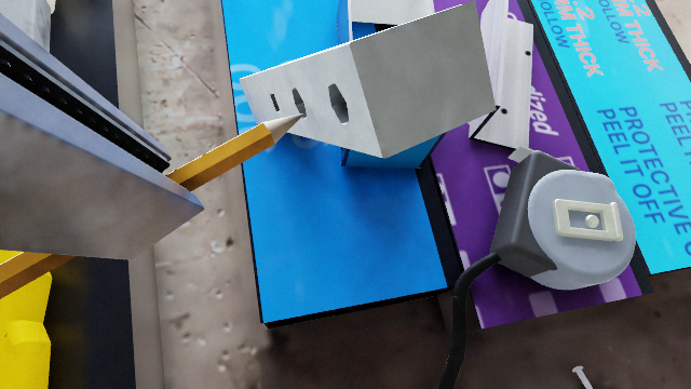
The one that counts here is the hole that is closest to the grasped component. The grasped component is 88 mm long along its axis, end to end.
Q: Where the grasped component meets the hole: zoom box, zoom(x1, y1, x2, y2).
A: zoom(170, 20, 350, 200)
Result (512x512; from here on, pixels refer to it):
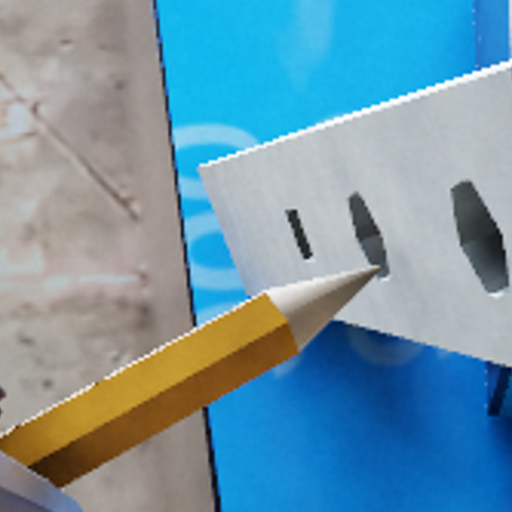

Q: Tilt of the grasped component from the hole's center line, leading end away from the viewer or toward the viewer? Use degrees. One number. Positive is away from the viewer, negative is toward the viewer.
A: 4

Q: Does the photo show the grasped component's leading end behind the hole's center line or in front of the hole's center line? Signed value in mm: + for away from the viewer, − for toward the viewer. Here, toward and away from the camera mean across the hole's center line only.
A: -5.4

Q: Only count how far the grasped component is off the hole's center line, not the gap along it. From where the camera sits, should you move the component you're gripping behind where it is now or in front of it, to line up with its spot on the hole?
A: Behind

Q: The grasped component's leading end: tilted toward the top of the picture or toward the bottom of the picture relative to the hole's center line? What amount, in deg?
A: 7° up
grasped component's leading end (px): [379, 267]
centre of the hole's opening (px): [368, 237]
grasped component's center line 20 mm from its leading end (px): [207, 363]
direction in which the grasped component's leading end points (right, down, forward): [0.80, -0.52, 0.31]
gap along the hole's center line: 1.5 mm
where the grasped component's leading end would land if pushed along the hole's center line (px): [393, 262]
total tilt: 9°
